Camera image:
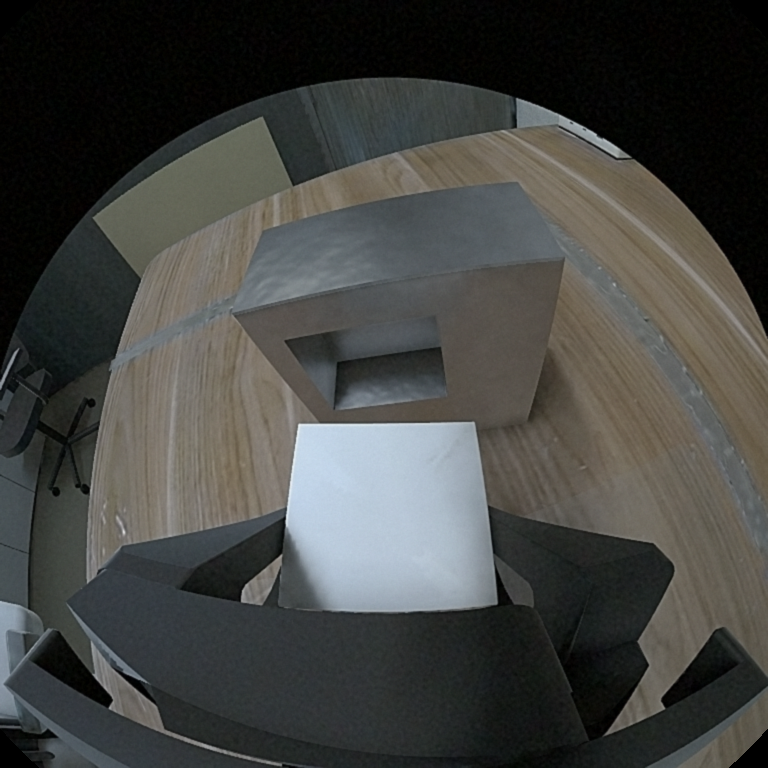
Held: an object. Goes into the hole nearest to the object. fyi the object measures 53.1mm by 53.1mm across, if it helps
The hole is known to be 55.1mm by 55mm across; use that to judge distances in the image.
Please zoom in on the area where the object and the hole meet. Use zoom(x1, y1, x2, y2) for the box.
zoom(190, 210, 620, 640)
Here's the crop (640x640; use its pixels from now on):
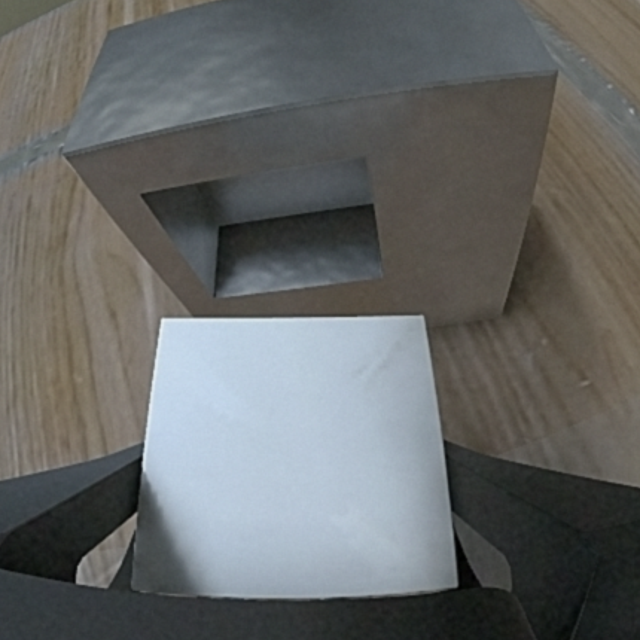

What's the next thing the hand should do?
Tilt the object's back end 6° away from the viewer, pivoting on its leading end. Twist it 12° anticlockwise, as seen from its back end. Move the object 4 mm to the left and 2 mm toward the viewer. Then push it straight in.

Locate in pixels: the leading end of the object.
(293, 374)

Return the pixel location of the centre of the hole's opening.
(275, 240)

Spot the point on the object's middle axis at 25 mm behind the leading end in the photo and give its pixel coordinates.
(294, 475)

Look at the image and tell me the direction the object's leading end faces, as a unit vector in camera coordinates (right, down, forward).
[0.00, -0.79, 0.62]

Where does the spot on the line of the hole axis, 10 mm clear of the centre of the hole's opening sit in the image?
(275, 271)

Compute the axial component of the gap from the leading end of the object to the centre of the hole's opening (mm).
38 mm

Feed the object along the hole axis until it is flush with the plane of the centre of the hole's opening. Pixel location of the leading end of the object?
(291, 244)

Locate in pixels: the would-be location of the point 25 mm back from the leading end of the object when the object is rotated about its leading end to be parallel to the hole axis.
(295, 478)
